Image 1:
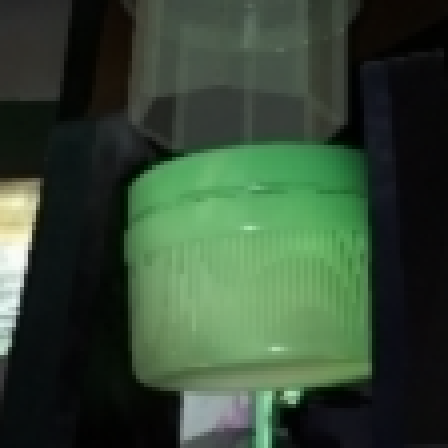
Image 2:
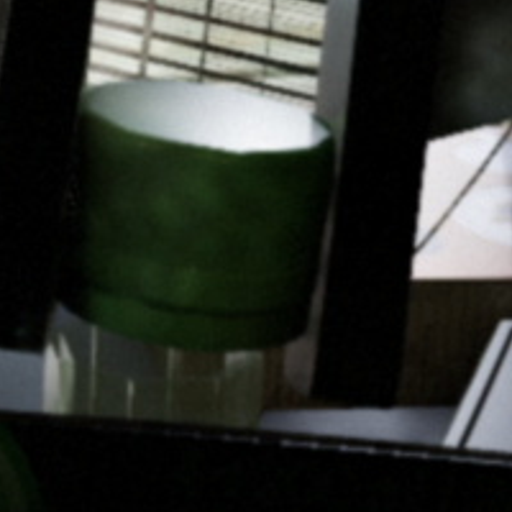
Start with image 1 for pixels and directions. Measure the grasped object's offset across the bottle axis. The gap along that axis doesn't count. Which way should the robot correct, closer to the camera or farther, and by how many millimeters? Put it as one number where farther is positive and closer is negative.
-1.6 mm
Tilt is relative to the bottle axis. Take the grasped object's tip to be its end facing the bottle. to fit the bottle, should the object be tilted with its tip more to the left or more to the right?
right
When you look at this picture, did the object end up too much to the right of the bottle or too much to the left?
right
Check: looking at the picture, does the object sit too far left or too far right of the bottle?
Too far right
